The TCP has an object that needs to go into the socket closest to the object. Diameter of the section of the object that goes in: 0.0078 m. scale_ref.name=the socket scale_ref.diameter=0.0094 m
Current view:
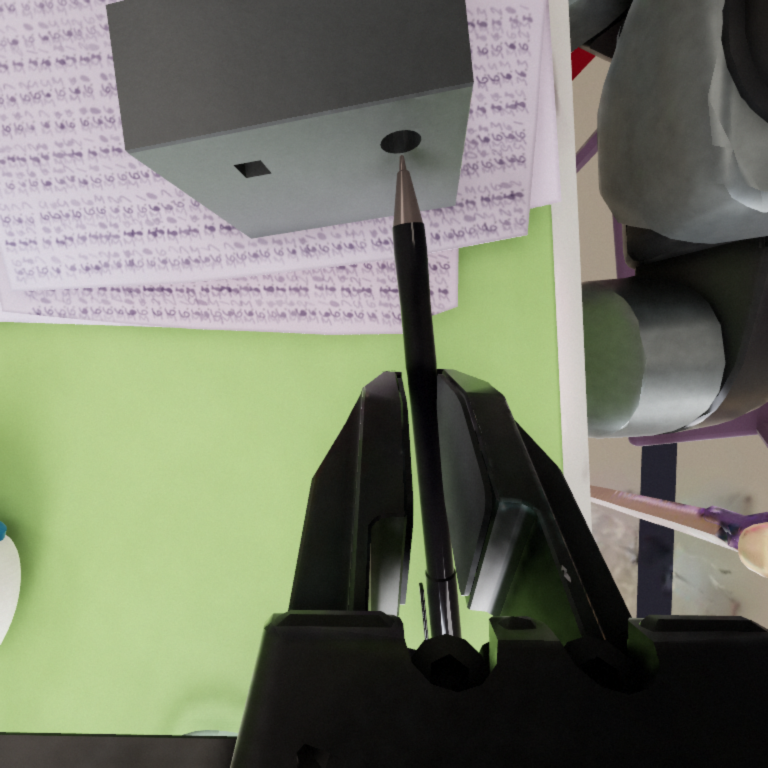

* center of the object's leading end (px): [401, 154]
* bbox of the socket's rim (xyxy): [380, 130, 421, 153]
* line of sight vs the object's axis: 71 degrees
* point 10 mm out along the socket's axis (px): [405, 186]
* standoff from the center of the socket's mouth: 2 mm
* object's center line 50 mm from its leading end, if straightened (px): [425, 366]
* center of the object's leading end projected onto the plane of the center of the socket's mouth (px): [400, 147]
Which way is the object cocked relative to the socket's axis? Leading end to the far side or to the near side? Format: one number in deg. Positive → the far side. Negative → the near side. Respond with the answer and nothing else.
-8
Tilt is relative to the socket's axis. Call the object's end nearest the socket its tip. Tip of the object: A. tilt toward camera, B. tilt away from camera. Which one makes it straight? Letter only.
B
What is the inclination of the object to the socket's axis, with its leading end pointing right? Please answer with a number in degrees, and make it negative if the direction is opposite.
1
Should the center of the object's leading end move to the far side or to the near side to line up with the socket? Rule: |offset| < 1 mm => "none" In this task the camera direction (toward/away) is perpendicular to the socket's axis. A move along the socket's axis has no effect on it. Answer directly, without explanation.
near side
